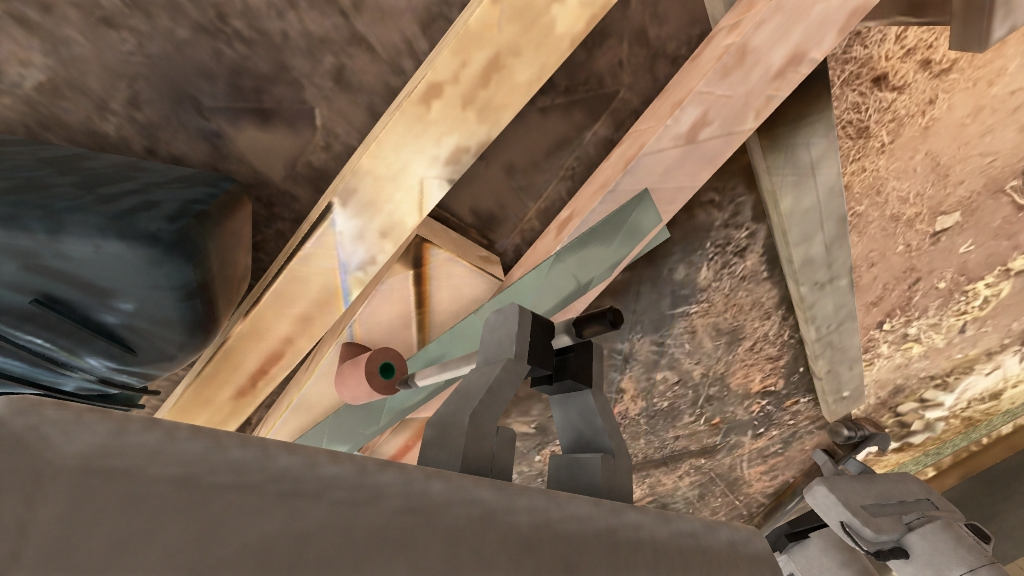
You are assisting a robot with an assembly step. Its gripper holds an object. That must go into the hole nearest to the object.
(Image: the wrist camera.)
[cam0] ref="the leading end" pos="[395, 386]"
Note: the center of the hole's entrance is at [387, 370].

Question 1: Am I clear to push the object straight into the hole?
No. Swing the object's back end 9.6° farther from the camera, pivoting on its leading end. Shift the object 0.93 cm up in the image and 0.06 cm closer to the camera. Then guide it straight in.
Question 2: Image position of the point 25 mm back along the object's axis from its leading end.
[415, 380]
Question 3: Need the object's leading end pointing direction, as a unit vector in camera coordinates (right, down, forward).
[-0.62, 0.31, 0.72]
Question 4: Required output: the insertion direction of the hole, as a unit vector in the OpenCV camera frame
[-0.73, 0.32, 0.60]
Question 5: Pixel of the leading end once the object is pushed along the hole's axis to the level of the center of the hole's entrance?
[392, 387]
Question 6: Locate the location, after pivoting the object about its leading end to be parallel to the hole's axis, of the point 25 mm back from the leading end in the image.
[422, 378]
